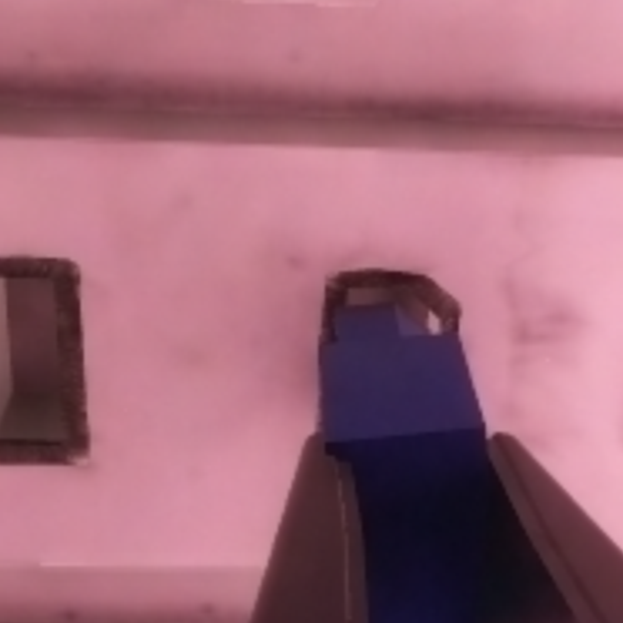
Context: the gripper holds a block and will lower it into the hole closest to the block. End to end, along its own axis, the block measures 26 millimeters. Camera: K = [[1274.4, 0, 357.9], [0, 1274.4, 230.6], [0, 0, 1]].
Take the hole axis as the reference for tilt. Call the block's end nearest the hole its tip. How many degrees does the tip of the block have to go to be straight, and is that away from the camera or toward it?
2°, toward the camera
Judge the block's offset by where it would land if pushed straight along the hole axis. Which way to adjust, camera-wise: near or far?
Far.
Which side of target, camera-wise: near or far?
Near.
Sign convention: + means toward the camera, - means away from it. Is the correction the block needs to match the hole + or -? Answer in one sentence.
The correction is -.
